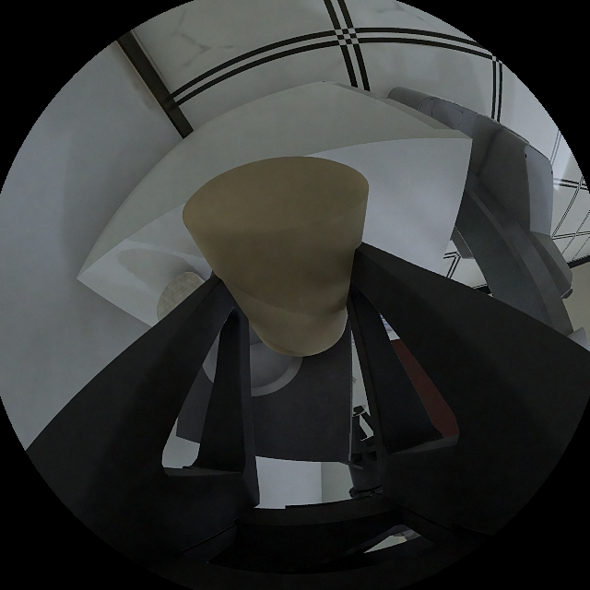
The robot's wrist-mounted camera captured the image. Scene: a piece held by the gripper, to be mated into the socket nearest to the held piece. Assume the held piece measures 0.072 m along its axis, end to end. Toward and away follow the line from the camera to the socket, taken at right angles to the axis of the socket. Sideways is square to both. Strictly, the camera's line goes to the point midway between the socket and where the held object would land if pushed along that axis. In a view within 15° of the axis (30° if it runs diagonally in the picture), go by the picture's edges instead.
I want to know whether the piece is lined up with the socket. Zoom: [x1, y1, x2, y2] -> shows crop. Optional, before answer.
[120, 150, 440, 470]
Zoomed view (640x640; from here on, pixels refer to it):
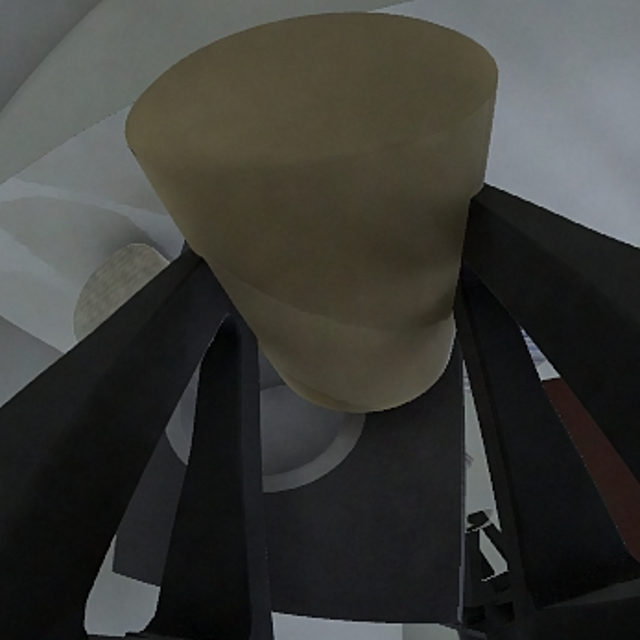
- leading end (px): [362, 346]
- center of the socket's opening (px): [258, 407]
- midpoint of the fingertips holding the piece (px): [338, 228]
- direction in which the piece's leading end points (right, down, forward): [0.11, 0.53, 0.84]
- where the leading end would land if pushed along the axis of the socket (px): [364, 358]
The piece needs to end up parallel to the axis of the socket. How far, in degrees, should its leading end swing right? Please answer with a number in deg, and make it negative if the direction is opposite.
-0.4
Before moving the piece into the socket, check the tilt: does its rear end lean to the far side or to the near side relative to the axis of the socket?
far side
